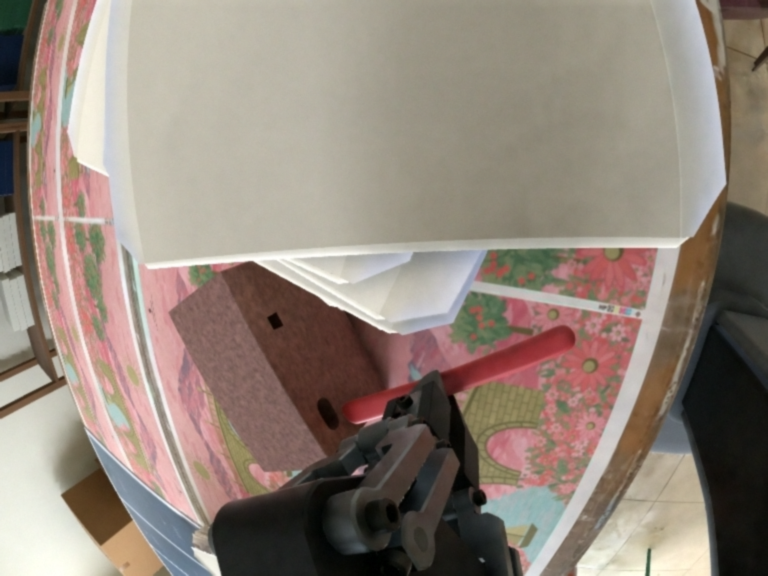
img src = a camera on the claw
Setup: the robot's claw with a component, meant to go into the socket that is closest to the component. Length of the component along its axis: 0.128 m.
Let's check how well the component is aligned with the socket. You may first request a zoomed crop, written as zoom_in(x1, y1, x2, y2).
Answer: zoom_in(290, 320, 410, 440)
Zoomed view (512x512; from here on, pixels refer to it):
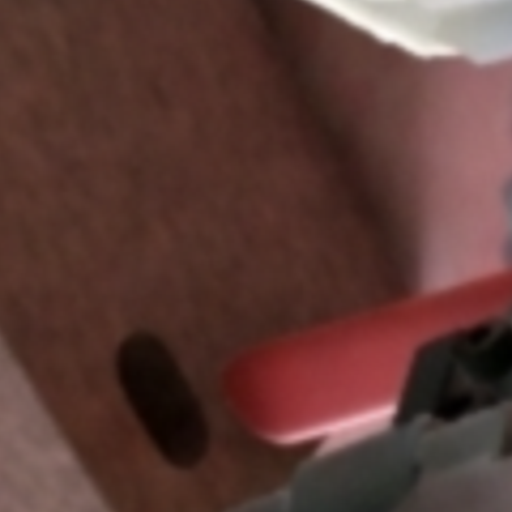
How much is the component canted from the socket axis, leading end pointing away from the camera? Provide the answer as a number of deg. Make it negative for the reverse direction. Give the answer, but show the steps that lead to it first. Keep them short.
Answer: Leading end at (235, 405)
20 mm back along its center line: (347, 373)
If it were straight, that would be at (357, 378)
The difference has a component of 8.4 px towards the camera
At about 4.6 px/mm, that's 8.4 / 4.6 = 1.8 mm
Its back end leans asin(1.8 / 20) = 5° that way, so its leading end points away from the camera
So: 5
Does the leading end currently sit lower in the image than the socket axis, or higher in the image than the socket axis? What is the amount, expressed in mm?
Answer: Lower, 2.7 mm
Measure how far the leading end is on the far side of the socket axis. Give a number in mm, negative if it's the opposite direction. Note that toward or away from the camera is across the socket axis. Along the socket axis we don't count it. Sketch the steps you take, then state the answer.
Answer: Leading end at (235, 405), socket at (163, 400)
Gap along the axis ≈ 4.1 mm
Pushed straight in, it lands at (212, 410)
Its miss has a component of 45.2 px away from the camera
Scale that way ≈ 4.98 px/mm
Offset = 45.2 / 4.98 = 9.1 mm
So: 9.1
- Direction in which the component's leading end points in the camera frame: [-0.75, 0.42, 0.51]
